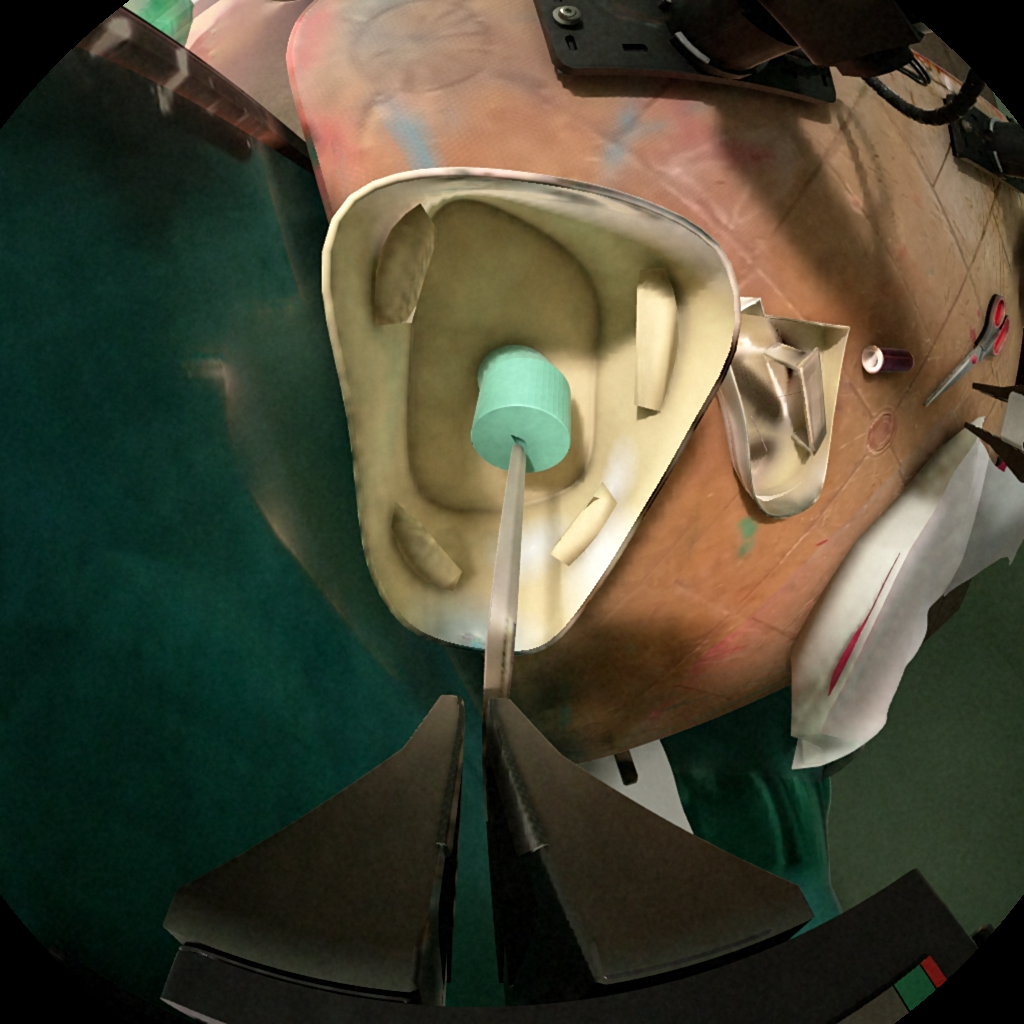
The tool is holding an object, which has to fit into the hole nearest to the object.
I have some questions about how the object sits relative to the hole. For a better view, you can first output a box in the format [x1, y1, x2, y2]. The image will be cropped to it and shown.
[480, 400, 580, 500]
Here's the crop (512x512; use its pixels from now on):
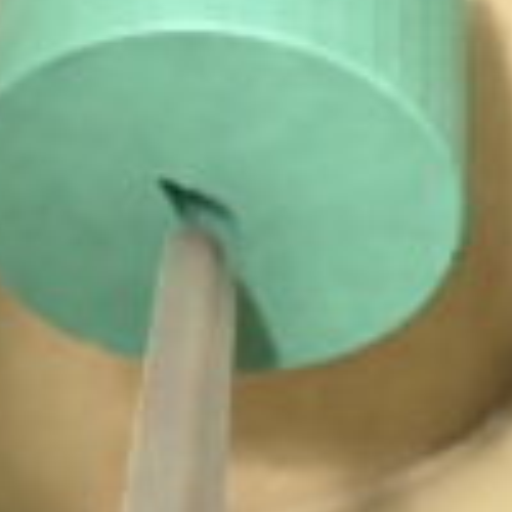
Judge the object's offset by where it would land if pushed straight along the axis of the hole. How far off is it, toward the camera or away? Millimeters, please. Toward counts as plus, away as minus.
-1.9 mm
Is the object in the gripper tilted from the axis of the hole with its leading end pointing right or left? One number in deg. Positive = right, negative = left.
-1
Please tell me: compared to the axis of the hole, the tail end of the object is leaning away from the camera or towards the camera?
towards
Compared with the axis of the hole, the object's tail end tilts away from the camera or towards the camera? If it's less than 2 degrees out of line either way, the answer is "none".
towards
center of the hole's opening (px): [206, 215]
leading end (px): [205, 239]
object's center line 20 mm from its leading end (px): [194, 360]
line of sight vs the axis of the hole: 48 degrees
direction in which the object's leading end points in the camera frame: [0.06, -0.62, 0.78]
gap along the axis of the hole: 1.2 mm
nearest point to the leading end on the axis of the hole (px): [205, 225]
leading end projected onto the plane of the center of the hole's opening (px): [206, 229]
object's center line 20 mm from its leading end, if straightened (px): [186, 416]
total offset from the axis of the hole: 1.9 mm
